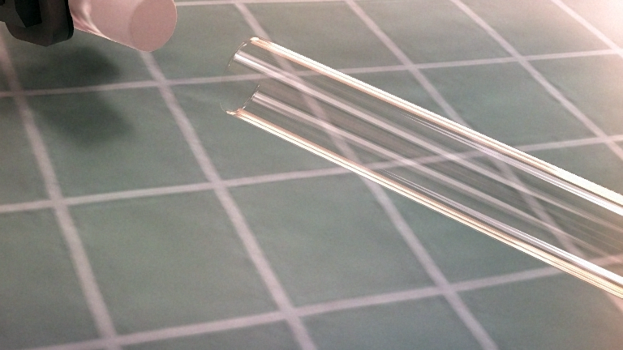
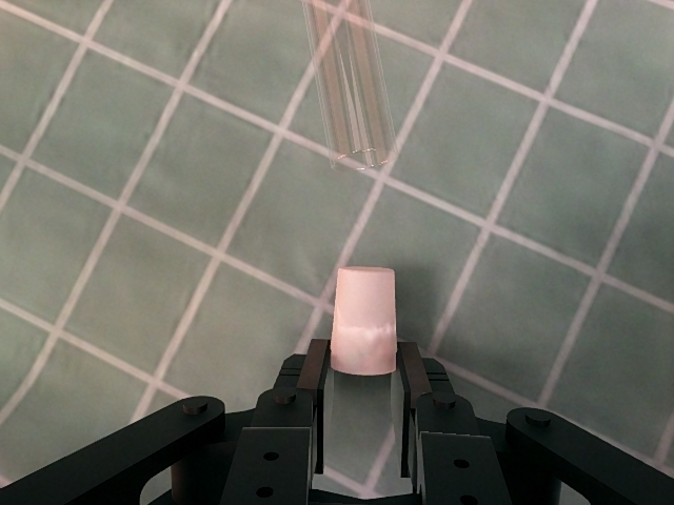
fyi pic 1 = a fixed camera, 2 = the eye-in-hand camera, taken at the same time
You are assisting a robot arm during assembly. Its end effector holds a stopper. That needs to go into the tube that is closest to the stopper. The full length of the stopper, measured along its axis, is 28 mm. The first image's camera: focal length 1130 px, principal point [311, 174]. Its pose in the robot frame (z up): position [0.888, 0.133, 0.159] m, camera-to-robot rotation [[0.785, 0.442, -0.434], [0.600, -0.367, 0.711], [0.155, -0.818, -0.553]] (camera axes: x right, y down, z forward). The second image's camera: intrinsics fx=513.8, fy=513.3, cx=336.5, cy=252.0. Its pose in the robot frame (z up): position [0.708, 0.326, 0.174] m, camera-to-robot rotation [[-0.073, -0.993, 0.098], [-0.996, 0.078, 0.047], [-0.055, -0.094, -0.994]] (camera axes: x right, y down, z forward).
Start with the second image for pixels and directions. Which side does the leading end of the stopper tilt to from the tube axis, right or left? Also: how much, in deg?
right, 12.1°
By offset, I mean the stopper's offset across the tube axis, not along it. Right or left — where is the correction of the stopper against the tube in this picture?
Right
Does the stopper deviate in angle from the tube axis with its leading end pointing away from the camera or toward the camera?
toward
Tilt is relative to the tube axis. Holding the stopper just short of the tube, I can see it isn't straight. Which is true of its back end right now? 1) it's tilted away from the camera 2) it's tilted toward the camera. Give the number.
1
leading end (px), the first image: [154, 22]
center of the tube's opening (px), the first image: [243, 74]
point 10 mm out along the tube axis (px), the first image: [209, 59]
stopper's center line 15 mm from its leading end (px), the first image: [116, 5]
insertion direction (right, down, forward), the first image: [0.84, 0.40, -0.36]
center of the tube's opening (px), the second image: [364, 161]
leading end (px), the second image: [366, 268]
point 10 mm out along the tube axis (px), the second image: [370, 194]
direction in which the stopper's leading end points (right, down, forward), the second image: [0.03, -1.00, -0.04]
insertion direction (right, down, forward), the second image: [-0.17, -0.98, 0.10]
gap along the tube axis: 30.6 mm
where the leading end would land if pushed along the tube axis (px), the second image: [347, 164]
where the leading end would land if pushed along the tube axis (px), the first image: [254, 67]
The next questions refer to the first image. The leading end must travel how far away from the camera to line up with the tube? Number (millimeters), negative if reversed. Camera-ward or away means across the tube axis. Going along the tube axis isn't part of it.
-4.3
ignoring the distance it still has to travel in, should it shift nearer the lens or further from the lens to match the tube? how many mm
nearer the lens, 4.3 mm
